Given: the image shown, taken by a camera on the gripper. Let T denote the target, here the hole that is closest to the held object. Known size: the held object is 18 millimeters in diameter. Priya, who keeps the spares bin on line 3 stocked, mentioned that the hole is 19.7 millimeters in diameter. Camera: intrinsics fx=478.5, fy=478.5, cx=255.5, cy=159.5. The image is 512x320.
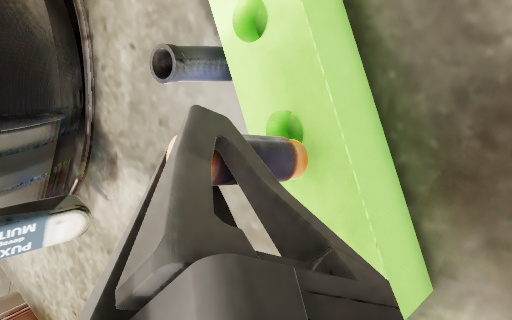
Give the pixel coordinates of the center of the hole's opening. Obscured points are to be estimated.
(283, 132)
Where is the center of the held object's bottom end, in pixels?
(292, 159)
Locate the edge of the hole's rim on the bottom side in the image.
(288, 155)
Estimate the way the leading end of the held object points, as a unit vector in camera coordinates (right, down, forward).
[0.66, 0.00, 0.75]
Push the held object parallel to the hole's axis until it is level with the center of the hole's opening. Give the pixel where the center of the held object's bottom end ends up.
(303, 156)
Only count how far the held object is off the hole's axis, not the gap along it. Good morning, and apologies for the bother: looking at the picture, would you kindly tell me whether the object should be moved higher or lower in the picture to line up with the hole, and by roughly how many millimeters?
Higher, by 11.7 mm
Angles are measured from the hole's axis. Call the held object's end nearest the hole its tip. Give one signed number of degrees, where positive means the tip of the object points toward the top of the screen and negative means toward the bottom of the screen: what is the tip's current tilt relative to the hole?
-9
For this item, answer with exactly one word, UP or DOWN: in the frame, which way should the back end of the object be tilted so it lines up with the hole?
DOWN
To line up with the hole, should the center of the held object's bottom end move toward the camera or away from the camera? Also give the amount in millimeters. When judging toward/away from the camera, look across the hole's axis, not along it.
7.1 mm away
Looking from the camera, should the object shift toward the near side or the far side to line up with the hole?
Far side
